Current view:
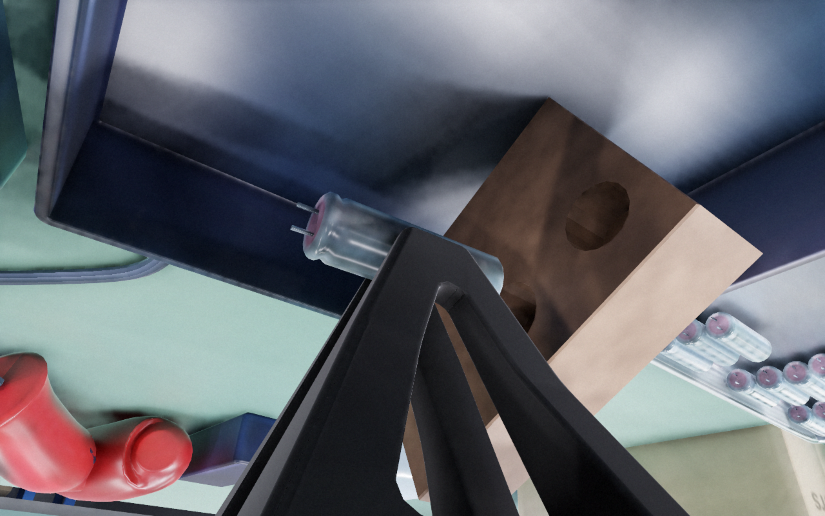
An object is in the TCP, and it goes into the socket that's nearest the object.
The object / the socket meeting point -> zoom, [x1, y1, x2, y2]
[180, 0, 670, 490]
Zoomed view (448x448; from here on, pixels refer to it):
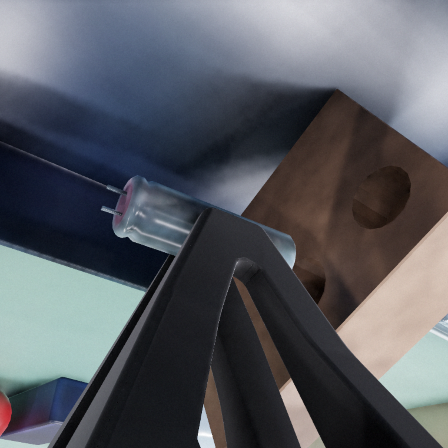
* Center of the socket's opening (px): (301, 287)
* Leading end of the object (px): (280, 261)
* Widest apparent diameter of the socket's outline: 63 px
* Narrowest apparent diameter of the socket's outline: 42 px
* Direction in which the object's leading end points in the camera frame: [0.86, 0.32, 0.40]
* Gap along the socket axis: 1.66 cm
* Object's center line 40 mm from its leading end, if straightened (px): (136, 194)
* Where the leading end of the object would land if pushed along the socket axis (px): (326, 283)
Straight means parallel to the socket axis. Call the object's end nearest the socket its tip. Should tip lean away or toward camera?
away
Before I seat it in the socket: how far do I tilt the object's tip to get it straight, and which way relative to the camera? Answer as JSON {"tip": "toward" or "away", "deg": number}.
{"tip": "away", "deg": 6.1}
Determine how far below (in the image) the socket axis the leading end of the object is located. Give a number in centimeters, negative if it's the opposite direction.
-0.38
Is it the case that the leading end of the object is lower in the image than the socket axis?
No
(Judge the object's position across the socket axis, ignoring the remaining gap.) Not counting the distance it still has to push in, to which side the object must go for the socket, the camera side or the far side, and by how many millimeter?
To the far side, 8.3 mm.
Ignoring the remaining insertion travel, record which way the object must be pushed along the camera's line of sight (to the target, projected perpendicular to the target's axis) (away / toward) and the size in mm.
Away, 8.3 mm
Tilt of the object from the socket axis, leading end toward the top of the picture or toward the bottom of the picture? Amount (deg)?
Up, 4.2°
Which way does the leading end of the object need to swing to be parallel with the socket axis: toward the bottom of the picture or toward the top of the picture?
Down
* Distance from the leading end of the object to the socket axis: 0.91 cm
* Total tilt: 7.4°
